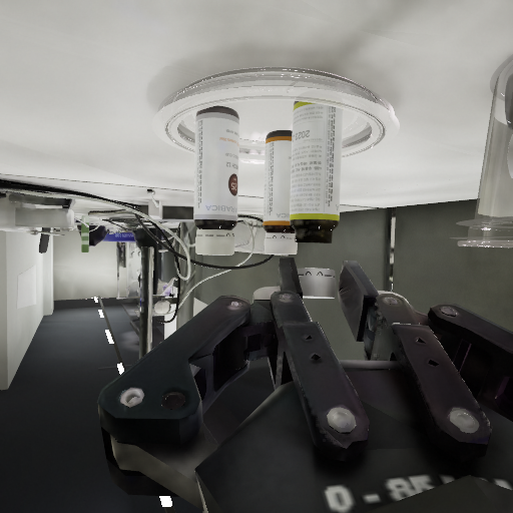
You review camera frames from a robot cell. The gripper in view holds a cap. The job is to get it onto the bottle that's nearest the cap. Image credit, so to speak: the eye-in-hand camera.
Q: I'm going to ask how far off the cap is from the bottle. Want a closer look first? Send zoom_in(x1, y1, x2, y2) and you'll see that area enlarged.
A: zoom_in(240, 220, 350, 330)
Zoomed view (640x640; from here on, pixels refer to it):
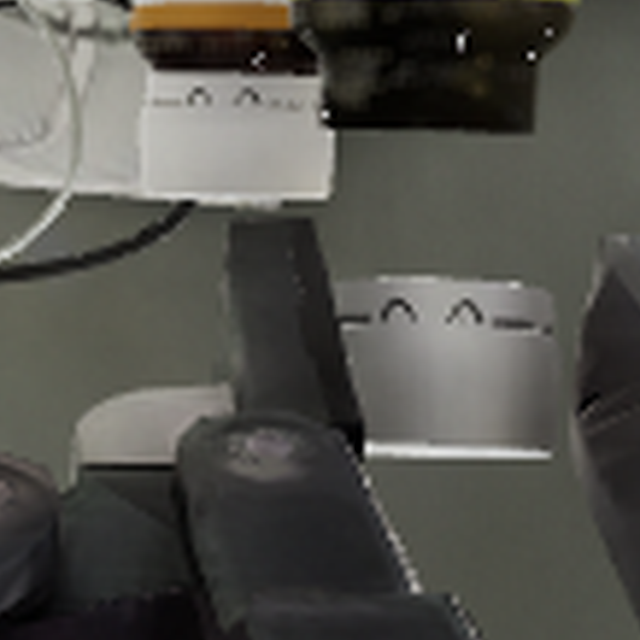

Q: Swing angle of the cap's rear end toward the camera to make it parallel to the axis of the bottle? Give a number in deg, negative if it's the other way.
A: -10

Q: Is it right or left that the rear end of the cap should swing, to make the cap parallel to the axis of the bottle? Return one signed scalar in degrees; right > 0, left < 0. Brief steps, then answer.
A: Leading end at [428, 291]
10 mm back along its center line: [427, 409]
If it were straight, that would be at [425, 408]
The difference has a component of 1.9 px right
At about 11.97 px/mm, that's 1.9 / 11.97 = 0.2 mm
Its rear end leans asin(0.2 / 10) = 1° that way, so its leading end points left
=> -1

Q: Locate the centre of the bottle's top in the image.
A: [426, 131]

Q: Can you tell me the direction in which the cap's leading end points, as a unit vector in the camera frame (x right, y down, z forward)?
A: [0.04, -0.99, 0.14]

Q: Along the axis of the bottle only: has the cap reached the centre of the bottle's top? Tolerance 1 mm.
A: No

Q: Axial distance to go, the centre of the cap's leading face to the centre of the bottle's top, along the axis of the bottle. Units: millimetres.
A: 13.6 mm

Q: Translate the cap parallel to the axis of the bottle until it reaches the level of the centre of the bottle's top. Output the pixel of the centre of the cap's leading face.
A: [434, 131]
